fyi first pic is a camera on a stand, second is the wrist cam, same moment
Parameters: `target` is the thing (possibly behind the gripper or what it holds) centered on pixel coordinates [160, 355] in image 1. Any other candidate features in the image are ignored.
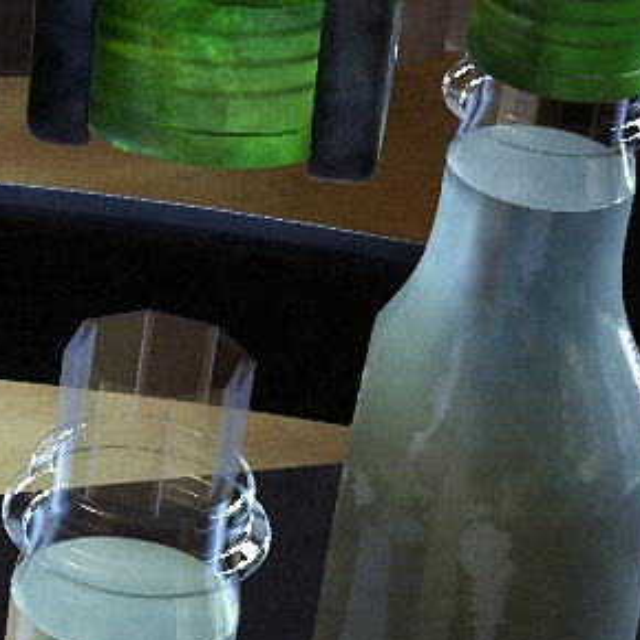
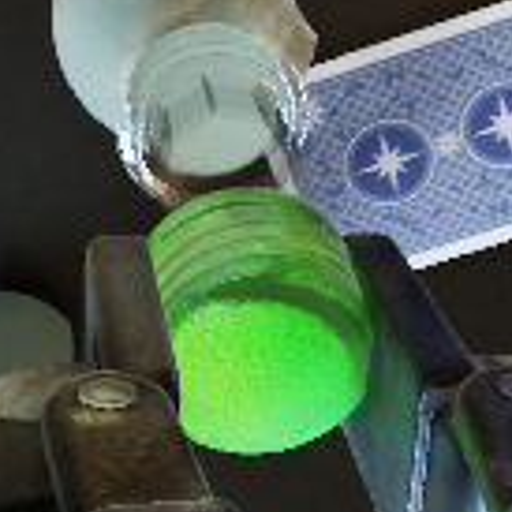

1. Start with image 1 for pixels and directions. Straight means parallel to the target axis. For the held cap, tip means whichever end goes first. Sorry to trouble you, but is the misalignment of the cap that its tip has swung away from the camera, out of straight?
No
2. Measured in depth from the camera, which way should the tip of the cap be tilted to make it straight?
Away from the camera
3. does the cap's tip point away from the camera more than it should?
no
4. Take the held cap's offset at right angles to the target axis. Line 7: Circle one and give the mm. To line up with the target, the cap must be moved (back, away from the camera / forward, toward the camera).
Forward, toward the camera, 1.9 mm
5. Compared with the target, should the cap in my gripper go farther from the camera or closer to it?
It should go closer to the camera.
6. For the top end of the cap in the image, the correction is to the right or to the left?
right
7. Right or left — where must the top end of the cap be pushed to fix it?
It must be pushed to the right.
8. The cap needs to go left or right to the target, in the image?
Left
